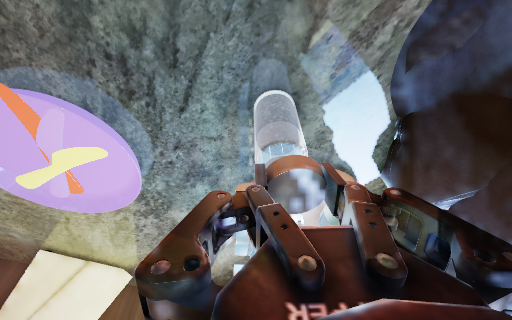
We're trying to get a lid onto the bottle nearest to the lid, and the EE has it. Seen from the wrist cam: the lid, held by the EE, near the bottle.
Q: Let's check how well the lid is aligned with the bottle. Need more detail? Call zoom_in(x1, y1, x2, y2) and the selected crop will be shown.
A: zoom_in(230, 140, 350, 260)
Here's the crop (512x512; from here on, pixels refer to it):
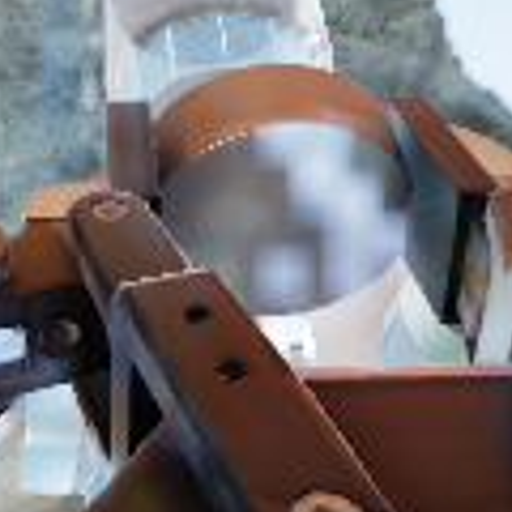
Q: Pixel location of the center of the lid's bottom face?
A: [265, 163]
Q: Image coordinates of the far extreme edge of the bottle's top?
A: [237, 200]
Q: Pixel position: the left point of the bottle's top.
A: [124, 151]
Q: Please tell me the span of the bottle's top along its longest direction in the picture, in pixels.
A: 208 px
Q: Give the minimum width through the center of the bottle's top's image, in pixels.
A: 139 px
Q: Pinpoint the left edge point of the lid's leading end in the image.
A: [140, 184]
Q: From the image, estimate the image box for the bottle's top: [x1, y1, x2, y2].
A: [123, 60, 331, 201]
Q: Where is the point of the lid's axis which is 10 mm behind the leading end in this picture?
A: [274, 205]
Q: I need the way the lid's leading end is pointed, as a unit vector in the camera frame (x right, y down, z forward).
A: [-0.02, -0.61, 0.79]
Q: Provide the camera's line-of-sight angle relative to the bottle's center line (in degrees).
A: 48 degrees
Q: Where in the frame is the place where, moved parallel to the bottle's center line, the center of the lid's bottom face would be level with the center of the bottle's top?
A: [258, 123]
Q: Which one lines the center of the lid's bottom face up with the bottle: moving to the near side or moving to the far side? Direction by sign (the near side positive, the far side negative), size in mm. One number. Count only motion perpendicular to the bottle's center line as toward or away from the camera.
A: -2
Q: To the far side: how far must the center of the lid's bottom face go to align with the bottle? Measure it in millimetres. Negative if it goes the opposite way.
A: 2
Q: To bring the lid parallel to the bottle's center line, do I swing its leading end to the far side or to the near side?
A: Near side
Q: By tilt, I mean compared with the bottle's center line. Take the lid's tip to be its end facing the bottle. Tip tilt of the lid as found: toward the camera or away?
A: As found, the tip is tilted 7° away from the camera.
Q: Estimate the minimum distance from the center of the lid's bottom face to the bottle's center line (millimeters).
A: 6 mm
